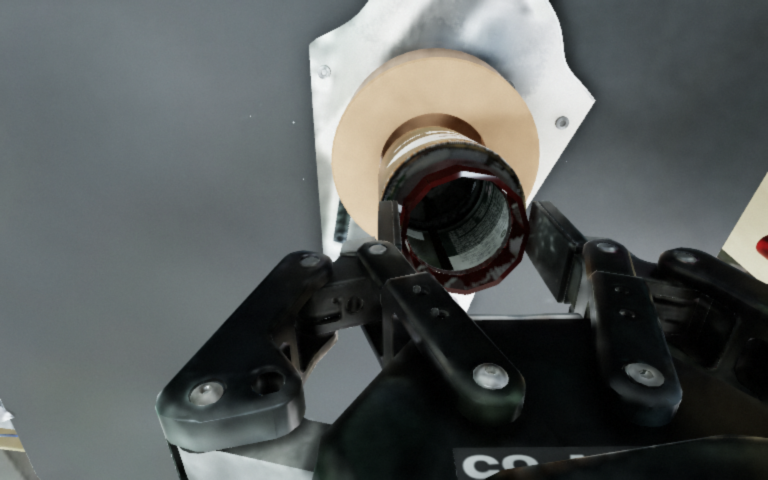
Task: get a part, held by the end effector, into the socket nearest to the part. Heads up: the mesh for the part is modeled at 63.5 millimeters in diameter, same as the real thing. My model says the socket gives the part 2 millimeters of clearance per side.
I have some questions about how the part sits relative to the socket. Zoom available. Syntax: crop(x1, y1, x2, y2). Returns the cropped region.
crop(280, 90, 610, 420)
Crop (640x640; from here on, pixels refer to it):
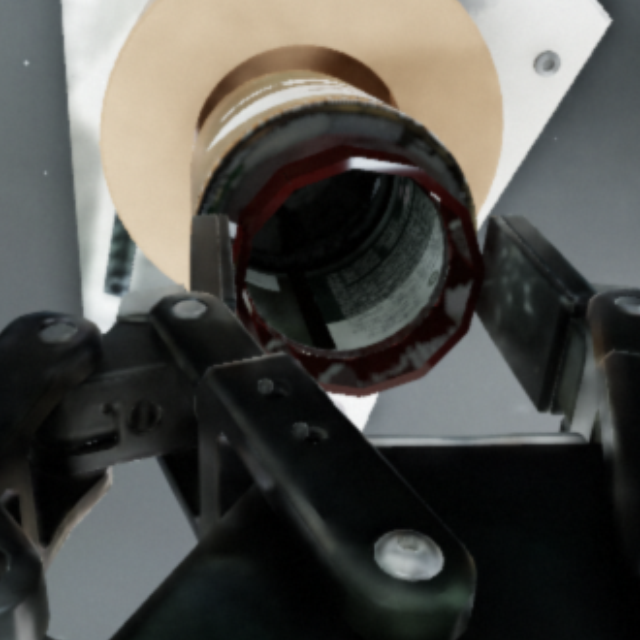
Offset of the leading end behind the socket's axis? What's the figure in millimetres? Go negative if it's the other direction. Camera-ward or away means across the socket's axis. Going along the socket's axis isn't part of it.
+4.2
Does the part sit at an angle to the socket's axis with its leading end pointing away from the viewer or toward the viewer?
Away
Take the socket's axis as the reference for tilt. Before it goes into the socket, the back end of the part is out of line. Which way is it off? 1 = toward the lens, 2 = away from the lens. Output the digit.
1
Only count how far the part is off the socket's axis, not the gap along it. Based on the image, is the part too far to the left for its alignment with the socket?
Yes
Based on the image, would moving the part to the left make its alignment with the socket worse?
Yes
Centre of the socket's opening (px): (298, 151)
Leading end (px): (290, 171)
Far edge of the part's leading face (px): (301, 261)
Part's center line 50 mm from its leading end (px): (312, 207)
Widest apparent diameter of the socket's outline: 213 px
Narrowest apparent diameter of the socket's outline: 198 px
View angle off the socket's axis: 20.8 deg
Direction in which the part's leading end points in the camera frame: [-0.02, -0.32, 0.95]
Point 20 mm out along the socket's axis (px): (300, 174)
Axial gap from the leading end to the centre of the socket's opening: 6.2 mm
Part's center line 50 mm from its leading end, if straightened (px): (296, 242)
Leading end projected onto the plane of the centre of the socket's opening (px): (289, 164)
